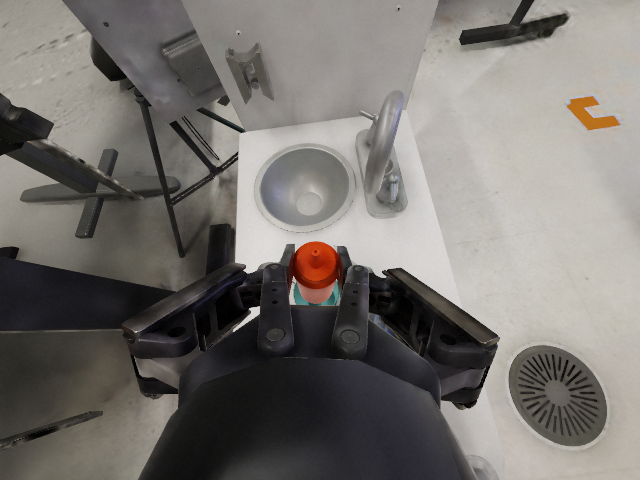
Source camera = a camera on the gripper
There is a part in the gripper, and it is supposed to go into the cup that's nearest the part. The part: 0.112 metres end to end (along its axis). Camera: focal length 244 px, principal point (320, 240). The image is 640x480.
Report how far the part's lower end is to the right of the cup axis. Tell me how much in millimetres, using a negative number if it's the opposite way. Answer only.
0.2
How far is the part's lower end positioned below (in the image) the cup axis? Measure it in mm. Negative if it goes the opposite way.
-4.8
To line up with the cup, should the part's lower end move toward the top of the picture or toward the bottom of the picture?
down
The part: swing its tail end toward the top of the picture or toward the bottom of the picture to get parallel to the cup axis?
down
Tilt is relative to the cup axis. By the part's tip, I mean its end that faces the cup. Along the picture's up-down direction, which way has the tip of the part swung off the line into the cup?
Downward
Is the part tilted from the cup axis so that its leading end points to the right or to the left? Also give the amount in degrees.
5.6° left
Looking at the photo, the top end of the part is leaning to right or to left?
right
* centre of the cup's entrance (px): (316, 291)
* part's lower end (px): (316, 286)
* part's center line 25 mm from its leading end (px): (316, 281)
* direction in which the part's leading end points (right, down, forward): [-0.01, 0.37, 0.93]
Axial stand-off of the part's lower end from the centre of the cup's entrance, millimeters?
Hard to tell from nearly end-on: probably 0 to 27 mm. A look from the side would settle it.
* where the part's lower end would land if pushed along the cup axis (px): (316, 287)
